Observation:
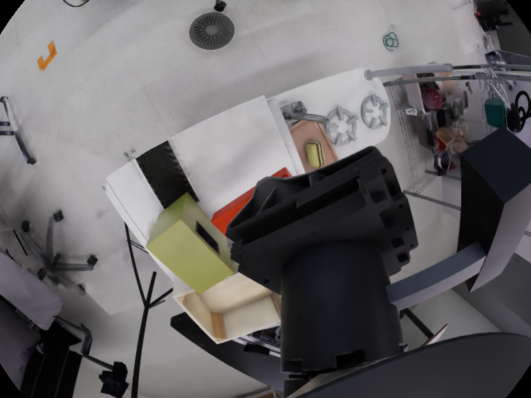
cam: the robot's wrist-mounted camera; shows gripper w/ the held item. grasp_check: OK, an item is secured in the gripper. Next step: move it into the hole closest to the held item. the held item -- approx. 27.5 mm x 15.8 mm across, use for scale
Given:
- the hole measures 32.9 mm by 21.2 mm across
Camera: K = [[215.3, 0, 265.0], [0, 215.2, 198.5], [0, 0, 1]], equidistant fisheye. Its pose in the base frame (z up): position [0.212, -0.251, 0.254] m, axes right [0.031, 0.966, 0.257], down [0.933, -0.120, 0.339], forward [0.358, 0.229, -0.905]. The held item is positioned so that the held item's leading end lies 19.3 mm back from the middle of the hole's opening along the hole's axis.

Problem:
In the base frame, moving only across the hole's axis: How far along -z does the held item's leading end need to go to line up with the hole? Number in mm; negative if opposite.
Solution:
-1.2
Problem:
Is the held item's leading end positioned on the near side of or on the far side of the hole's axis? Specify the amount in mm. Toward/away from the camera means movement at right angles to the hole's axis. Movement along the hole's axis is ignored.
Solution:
Hard to tell from this view: somewhere between 3.0 mm to the near side and 12.0 mm to the far side. A closer look or another angle would help.
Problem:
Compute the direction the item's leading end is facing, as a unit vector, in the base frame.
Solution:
[0.55, -0.77, -0.32]
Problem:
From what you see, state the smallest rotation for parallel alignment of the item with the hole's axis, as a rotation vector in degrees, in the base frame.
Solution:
[-16, -10, -5]
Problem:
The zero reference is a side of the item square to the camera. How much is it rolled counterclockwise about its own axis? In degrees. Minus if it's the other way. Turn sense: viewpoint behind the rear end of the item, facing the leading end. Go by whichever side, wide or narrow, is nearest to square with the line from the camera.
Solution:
26
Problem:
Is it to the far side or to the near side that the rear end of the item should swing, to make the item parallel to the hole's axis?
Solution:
far side
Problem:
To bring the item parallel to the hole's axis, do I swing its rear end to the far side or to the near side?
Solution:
far side
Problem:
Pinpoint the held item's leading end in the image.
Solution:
(220, 226)
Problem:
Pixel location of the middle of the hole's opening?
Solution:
(207, 237)
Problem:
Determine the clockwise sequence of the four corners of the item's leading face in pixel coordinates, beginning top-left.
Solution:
(213, 213), (230, 229), (228, 239), (210, 222)
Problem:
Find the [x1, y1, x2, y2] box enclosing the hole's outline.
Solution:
[197, 222, 218, 253]
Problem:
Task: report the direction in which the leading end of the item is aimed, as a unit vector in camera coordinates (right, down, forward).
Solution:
[-0.81, 0.50, 0.31]
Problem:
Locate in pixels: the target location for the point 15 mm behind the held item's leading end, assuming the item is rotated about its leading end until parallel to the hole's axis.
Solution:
(232, 218)
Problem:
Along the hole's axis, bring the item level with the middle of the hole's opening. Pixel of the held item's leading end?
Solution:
(206, 236)
